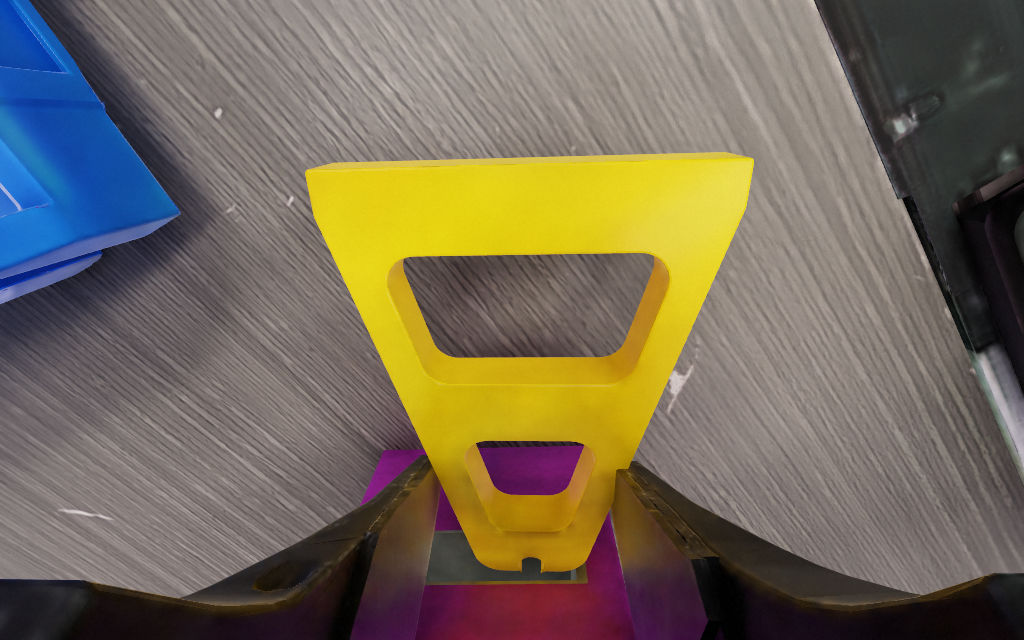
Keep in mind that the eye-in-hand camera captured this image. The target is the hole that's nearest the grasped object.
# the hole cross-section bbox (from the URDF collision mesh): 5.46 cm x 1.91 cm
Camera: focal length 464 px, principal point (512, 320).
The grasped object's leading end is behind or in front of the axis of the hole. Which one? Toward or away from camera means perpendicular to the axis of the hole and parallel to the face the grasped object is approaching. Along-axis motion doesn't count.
in front
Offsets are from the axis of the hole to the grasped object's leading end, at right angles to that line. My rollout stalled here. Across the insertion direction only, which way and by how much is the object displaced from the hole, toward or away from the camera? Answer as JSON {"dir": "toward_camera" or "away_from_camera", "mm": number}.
{"dir": "toward_camera", "mm": 1.6}
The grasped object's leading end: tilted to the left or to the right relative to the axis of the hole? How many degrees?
left, 1 degree
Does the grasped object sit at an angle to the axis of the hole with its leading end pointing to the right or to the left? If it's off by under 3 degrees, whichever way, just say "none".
none
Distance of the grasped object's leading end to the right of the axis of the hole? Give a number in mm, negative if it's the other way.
13.0
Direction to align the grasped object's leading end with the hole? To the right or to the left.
left
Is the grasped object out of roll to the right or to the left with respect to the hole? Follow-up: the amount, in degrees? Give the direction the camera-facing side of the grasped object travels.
left, 1 degree
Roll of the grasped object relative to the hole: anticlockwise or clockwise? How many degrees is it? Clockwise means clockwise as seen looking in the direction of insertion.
clockwise, 1 degree
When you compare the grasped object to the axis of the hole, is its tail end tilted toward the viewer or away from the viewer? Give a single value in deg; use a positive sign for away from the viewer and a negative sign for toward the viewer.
-1
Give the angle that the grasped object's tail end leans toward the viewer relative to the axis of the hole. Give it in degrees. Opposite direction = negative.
1
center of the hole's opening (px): (493, 555)
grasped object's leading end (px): (531, 552)
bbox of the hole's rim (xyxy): [406, 531, 577, 581]
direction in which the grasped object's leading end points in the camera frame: [0.03, 0.91, 0.41]
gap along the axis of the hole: 1.8 mm
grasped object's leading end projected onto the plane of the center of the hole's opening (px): (531, 556)
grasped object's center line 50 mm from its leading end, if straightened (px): (526, 428)
